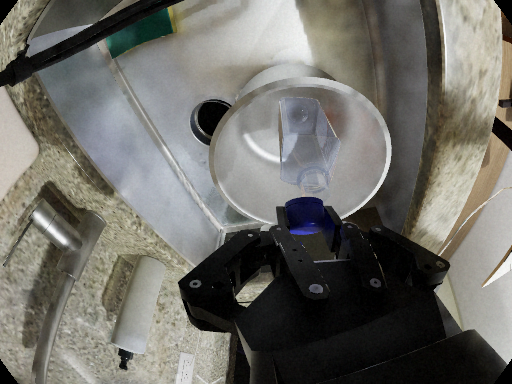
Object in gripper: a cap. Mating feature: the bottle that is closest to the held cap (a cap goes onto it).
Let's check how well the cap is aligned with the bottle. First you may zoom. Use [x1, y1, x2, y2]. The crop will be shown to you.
[250, 130, 350, 230]
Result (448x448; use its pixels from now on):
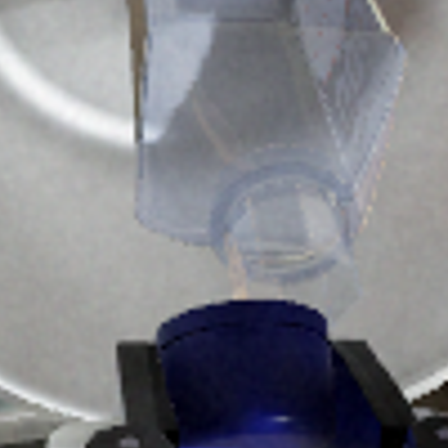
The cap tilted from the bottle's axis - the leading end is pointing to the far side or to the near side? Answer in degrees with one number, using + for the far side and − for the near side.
-21
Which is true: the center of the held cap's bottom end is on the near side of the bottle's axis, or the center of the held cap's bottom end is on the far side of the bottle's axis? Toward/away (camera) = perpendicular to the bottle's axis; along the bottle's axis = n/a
Near side
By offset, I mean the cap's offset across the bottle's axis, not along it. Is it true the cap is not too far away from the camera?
Yes
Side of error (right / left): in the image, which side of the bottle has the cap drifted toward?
Left
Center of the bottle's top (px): x=299, y=296
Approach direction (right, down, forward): [0.06, -0.69, 0.72]
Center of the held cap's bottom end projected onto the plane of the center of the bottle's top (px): x=235, y=288
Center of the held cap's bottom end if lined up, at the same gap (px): x=308, y=341
